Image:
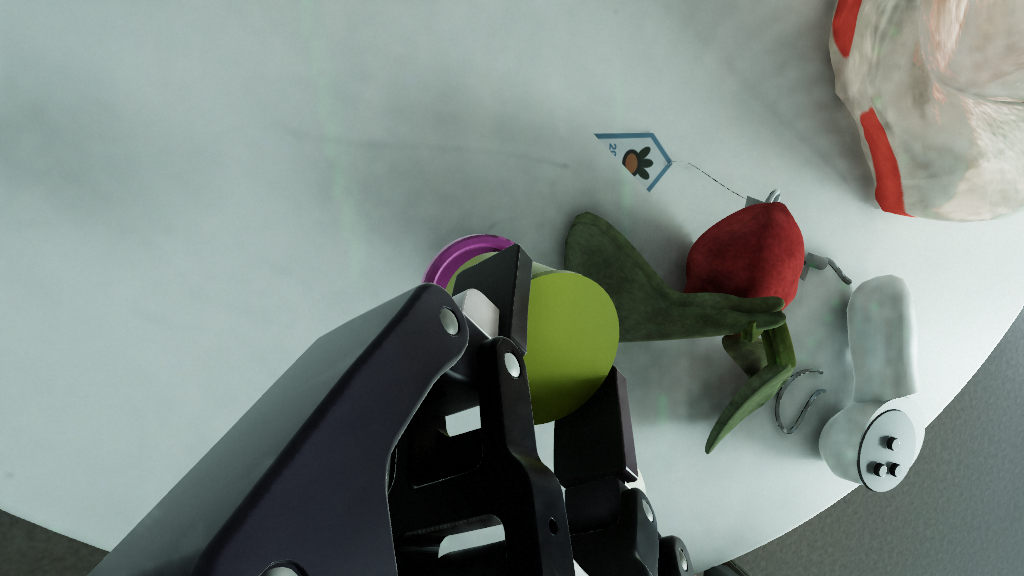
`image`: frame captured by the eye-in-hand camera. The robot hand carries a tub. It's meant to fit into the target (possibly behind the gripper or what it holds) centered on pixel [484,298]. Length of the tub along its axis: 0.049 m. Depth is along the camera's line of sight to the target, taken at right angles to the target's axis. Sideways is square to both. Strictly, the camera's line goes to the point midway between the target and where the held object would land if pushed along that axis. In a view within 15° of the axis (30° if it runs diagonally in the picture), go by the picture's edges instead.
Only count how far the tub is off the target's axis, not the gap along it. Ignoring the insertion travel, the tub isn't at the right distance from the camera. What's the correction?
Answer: Move it farther from the camera.
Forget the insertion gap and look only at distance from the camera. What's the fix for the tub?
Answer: Move it away from the camera.
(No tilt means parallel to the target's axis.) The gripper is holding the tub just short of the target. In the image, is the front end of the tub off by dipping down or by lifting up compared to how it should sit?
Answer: up
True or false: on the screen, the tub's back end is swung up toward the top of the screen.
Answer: False
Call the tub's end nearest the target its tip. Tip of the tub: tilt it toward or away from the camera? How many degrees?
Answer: Away, 6°
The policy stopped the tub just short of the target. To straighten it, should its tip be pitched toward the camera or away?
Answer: Its tip should be pitched away from the camera.
